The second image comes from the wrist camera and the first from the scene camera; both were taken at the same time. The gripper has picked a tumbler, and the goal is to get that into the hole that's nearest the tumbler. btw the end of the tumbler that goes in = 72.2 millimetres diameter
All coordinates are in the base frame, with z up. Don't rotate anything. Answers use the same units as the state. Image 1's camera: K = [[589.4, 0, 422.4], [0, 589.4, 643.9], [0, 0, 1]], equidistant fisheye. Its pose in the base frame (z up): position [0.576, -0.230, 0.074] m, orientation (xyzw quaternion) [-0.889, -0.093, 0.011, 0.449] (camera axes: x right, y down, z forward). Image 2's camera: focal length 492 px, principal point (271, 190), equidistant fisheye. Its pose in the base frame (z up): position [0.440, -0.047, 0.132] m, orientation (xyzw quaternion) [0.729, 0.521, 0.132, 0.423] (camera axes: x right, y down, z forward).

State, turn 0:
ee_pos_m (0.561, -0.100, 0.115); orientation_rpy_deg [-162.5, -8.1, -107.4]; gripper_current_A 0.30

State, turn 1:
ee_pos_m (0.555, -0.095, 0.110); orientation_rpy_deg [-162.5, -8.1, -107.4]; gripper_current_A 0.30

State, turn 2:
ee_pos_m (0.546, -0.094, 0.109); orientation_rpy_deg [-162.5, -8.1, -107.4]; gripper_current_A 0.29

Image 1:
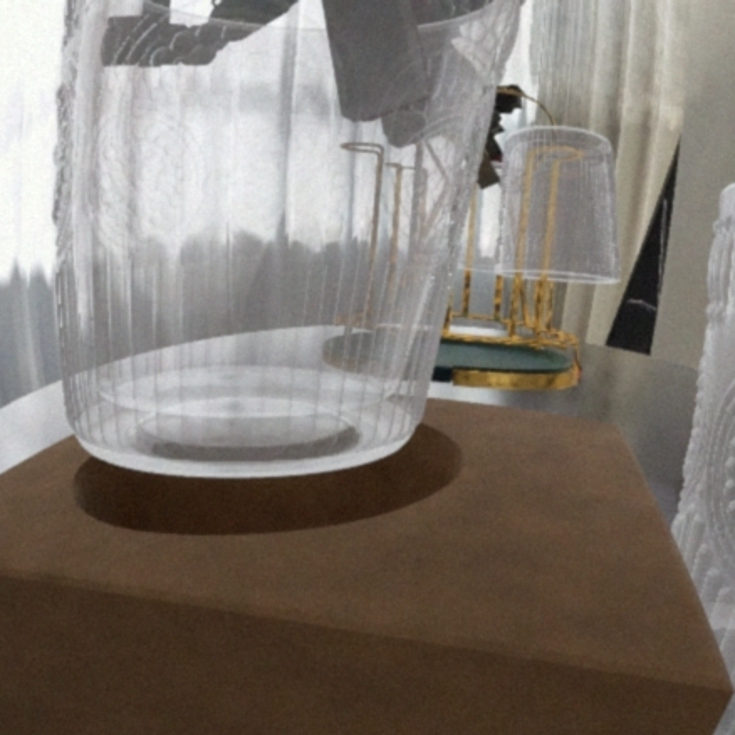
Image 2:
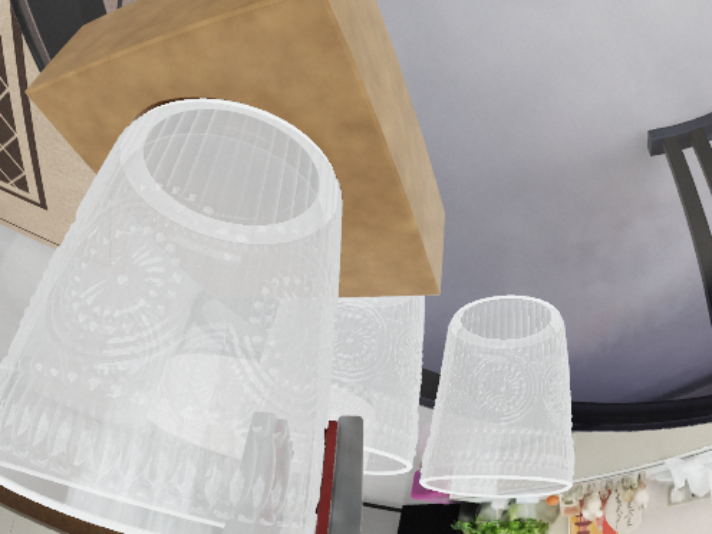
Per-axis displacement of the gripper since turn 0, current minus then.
(-0.015, 0.006, -0.006)
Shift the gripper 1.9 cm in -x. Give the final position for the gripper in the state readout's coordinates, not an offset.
(0.527, -0.094, 0.109)
